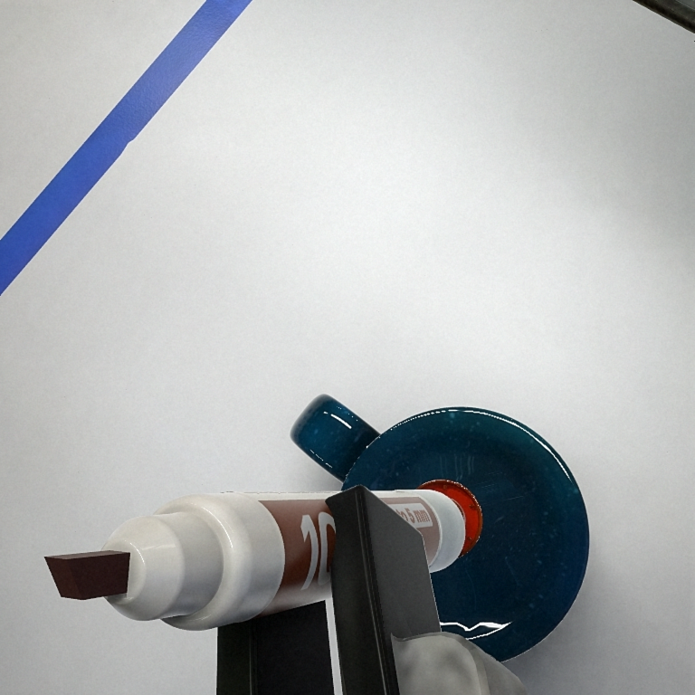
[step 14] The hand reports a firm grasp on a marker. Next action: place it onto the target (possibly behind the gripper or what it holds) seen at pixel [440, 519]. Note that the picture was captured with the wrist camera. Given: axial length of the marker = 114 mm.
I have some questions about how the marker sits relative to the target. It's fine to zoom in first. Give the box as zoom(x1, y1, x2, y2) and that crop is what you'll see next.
zoom(360, 470, 490, 600)
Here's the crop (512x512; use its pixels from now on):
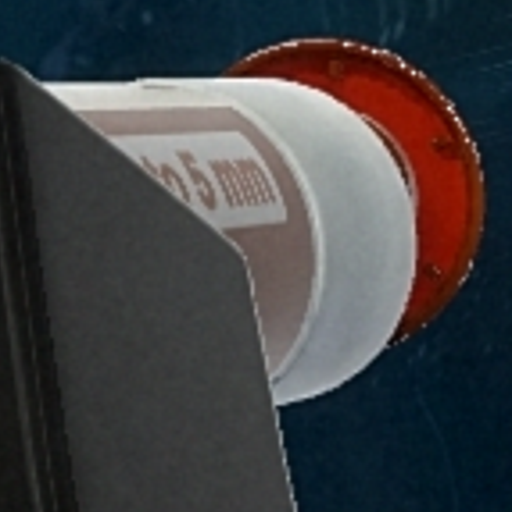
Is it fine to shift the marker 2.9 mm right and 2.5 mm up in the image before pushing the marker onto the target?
Not yet. Tilt the marker's tail end 16° right and 3° up in the image, pivoting on its leading end. Then make that move, and push it straight on.
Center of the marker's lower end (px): [265, 238]
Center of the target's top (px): [319, 194]
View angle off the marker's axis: 20°
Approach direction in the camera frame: [0.16, 0.23, 0.96]
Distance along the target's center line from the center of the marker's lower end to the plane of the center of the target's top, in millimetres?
Unclear when looking along the axis: roughly 0 to 7 mm. A side view would help.
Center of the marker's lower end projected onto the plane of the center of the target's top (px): [270, 239]
